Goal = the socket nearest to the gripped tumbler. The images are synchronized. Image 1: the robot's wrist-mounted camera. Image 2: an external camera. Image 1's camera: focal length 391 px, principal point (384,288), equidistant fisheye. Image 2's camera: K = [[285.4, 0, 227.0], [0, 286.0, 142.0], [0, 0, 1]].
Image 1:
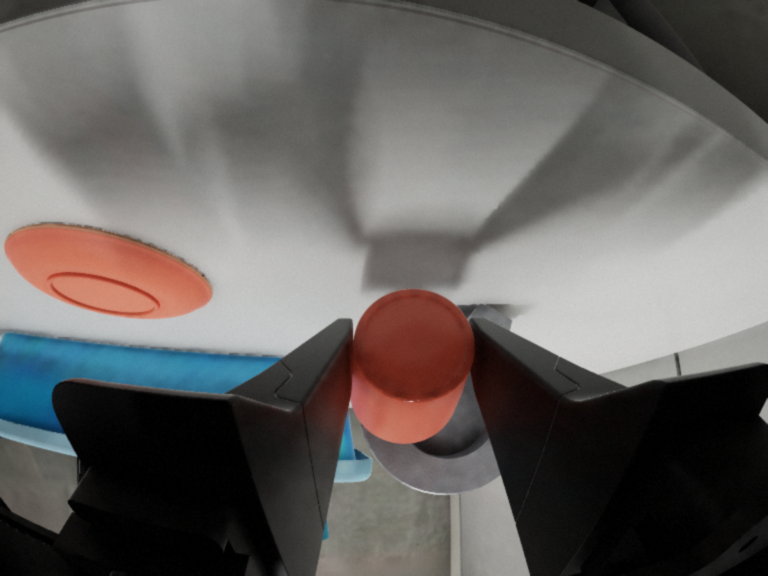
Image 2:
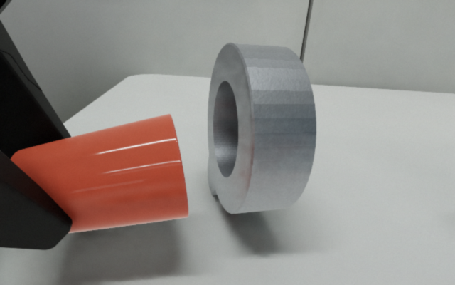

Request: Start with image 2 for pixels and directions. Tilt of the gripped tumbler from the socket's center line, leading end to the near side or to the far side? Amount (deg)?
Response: near side, 2 deg
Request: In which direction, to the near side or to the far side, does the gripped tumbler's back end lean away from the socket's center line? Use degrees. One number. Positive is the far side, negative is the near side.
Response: +2
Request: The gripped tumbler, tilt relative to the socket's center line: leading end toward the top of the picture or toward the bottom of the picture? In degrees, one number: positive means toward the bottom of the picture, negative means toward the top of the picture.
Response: -8
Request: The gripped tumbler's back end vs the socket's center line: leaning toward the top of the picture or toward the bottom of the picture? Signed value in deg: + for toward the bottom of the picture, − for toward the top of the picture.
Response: +8
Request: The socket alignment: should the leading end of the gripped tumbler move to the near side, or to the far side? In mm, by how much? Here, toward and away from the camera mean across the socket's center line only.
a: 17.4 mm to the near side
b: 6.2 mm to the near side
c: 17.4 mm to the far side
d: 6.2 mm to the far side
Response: c
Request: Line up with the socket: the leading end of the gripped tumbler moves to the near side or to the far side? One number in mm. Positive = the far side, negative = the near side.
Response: +17.4
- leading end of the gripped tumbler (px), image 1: (404,390)
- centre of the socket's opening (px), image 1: (449,407)
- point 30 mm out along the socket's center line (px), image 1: (465,403)
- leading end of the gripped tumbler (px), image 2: (178,165)
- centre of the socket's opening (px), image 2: (223,129)
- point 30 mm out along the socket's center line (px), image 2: (159,130)
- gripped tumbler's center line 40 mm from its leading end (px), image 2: (68,185)
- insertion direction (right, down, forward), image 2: [0.96, -0.03, 0.27]
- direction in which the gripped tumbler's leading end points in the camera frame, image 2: [0.96, -0.17, 0.24]
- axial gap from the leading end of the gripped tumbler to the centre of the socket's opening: 23.5 mm
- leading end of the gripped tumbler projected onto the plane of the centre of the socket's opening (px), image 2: (235,162)
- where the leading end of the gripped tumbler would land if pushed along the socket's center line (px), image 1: (399,394)
